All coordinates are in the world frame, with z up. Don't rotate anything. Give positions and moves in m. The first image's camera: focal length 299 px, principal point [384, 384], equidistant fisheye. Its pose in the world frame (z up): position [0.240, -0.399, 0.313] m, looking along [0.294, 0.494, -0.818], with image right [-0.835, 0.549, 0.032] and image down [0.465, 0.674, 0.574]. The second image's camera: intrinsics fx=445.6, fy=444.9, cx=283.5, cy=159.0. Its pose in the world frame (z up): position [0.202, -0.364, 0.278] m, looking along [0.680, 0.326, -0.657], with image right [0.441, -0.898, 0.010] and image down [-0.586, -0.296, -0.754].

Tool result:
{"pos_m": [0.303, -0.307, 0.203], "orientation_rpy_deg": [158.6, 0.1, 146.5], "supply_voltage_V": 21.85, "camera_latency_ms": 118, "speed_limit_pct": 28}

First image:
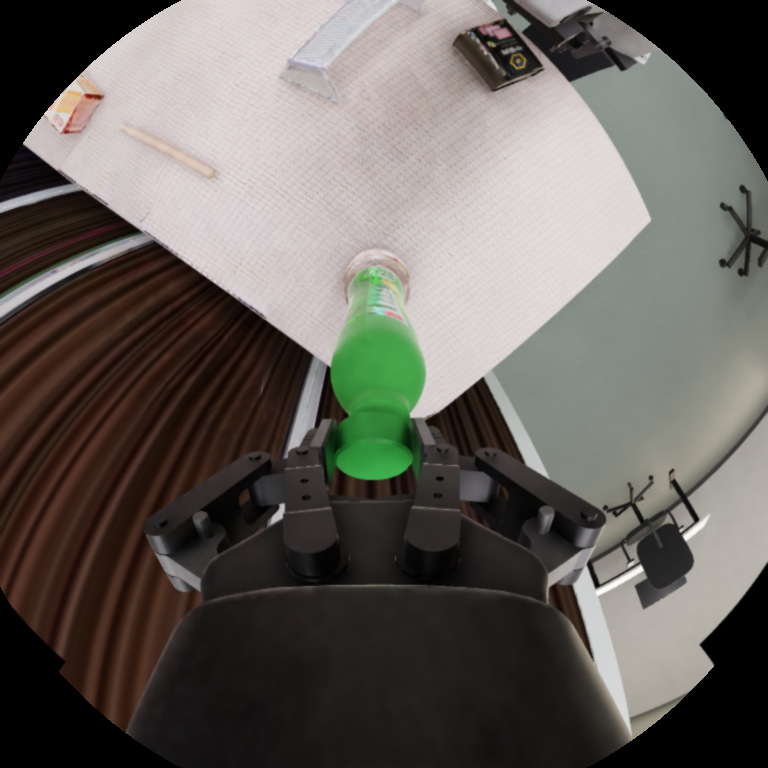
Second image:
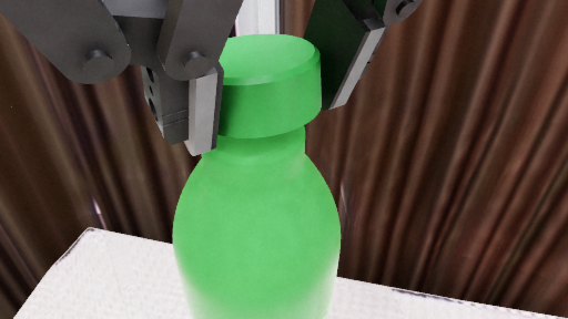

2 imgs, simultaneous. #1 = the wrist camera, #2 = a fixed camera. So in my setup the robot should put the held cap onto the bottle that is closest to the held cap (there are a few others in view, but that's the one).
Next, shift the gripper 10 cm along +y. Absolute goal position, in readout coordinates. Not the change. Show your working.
Now at [0.303, -0.307, 0.203]
Move by [0.000, 0.100, 0.000]
x: 0.303 + 0.000 = 0.303
y: -0.307 + 0.100 = -0.207
z: 0.203 + 0.000 = 0.203
So: [0.303, -0.207, 0.203]
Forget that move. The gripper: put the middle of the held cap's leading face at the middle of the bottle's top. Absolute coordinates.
[0.298, -0.307, 0.199]
